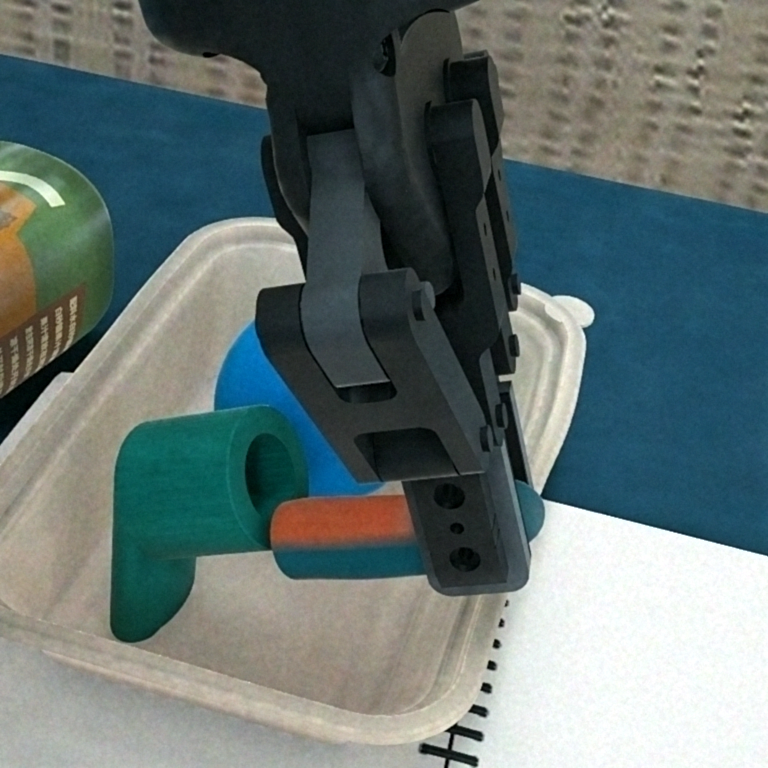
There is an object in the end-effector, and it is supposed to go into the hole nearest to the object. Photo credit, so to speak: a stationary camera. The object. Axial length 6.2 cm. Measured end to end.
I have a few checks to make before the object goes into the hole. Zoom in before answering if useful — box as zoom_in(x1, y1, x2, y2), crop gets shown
zoom_in(180, 360, 520, 700)
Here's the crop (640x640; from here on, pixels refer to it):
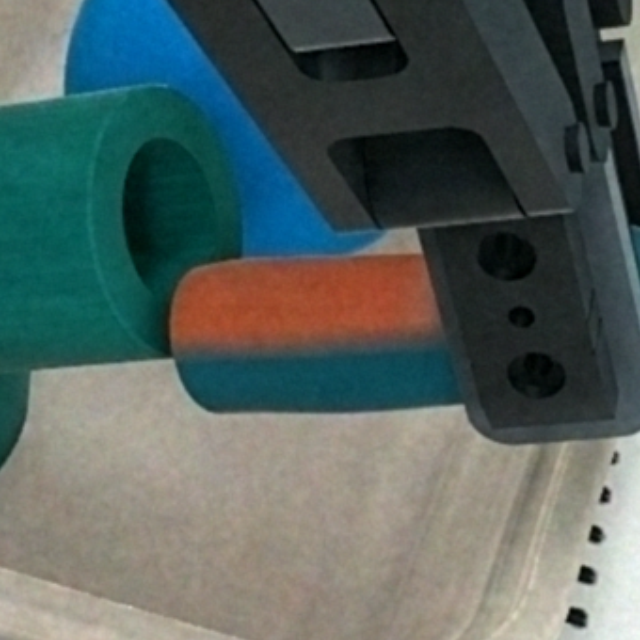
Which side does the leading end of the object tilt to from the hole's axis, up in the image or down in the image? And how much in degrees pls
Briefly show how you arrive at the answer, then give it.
Leading end at (209, 337)
30 mm back along its center line: (425, 321)
If it were straight, that would be at (422, 318)
The difference has a component of 2.7 px down in the image
At about 8.46 px/mm, that's 2.7 / 8.46 = 0.3 mm
Its back end leans asin(0.3 / 30) = 1° that way, so its leading end points up in the image
=> up, 1°
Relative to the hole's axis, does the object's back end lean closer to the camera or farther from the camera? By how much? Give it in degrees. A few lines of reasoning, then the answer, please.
If it were straight, the object would be seen about 57° from end-on
It's seen about 59° from end-on
Its back end leans 59 - 57 = 2° farther from the camera, so its leading end points closer to the camera
=> farther, 2°
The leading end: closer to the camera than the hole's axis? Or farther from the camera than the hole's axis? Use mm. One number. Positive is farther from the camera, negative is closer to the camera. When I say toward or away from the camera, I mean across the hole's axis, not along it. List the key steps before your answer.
Leading end at (209, 337), hole at (170, 219)
Gap along the axis ≈ 3.3 mm
Pushed straight in, it lands at (187, 339)
Its miss has a component of 5.4 px farther from the camera
Scale that way ≈ 4.39 px/mm
Offset = 5.4 / 4.39 = 1.2 mm
=> 1.2
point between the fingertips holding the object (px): (567, 322)
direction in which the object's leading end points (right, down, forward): [-0.89, 0.12, 0.45]
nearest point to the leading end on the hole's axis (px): (192, 217)
